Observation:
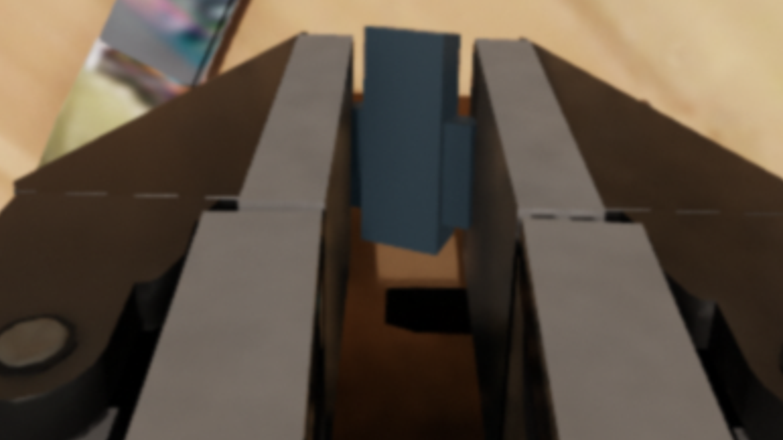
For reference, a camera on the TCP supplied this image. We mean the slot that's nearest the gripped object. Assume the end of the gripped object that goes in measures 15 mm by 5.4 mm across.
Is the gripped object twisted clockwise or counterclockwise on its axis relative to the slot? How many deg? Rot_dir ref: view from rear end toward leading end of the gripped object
clockwise, 23.5 deg

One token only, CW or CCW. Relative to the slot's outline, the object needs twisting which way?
CCW

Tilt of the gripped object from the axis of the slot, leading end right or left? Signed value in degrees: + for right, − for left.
-0.1

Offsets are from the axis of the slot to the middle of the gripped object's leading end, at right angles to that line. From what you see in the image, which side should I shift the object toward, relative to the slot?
The right

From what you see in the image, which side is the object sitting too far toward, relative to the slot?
The left

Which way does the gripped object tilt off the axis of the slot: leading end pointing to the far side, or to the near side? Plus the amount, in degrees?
near side, 7.4 deg

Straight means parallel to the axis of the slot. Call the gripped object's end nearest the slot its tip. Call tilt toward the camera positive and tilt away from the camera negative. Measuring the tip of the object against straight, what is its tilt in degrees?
+7.4°

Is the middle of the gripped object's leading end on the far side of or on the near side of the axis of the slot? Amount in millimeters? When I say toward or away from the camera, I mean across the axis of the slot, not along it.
near side, 7 mm

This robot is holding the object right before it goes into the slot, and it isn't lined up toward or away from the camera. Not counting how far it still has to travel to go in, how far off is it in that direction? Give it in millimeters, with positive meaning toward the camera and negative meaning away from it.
+7 mm

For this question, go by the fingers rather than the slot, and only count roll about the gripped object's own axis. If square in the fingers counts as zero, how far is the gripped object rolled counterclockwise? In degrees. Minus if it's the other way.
-24.1
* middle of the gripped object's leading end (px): (407, 239)
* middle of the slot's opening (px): (462, 310)
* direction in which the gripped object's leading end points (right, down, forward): [-0.02, 0.98, 0.18]
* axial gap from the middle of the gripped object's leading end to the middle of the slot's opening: 14 mm
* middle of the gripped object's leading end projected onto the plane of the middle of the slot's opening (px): (404, 341)
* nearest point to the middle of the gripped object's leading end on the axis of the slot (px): (466, 212)
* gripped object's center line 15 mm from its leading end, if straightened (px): (410, 114)
